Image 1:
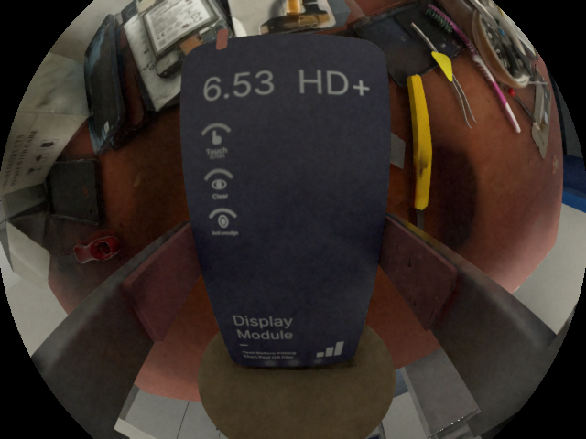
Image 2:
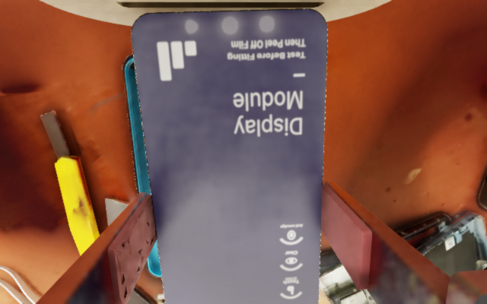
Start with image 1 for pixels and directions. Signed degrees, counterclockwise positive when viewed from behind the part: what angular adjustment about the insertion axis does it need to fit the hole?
-2
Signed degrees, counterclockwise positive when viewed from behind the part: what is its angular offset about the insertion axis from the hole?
+2
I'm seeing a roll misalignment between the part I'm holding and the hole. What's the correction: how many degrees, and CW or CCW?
2° CW
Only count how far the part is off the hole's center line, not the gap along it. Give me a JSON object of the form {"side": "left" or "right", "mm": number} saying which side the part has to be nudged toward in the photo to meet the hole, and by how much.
{"side": "right", "mm": 2}
